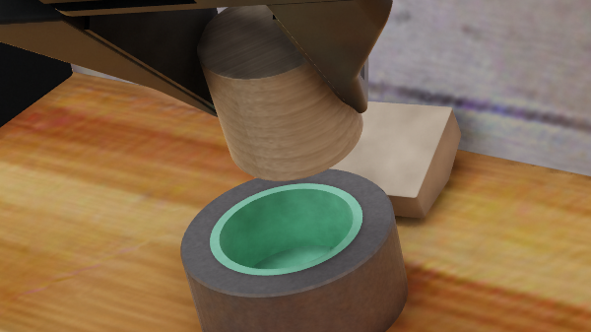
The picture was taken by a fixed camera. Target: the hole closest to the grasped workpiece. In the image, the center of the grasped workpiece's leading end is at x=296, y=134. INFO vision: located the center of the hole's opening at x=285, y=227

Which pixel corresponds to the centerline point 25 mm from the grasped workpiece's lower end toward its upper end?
x=270, y=47
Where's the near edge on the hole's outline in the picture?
x=294, y=266
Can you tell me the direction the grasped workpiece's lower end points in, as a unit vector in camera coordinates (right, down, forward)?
[0.23, 0.74, 0.63]
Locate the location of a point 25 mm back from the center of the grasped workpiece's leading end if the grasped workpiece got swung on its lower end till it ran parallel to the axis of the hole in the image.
x=273, y=37
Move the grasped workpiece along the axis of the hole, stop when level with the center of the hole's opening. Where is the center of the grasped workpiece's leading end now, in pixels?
x=322, y=246
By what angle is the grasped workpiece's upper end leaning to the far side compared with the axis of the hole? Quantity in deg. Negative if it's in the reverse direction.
-9
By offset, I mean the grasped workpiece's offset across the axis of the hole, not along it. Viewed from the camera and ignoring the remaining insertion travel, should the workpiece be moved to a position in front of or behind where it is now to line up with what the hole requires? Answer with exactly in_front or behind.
behind
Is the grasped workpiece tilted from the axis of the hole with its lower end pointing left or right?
Right
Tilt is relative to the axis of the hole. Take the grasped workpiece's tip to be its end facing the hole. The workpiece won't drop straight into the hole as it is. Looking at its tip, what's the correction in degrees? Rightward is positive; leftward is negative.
-3°
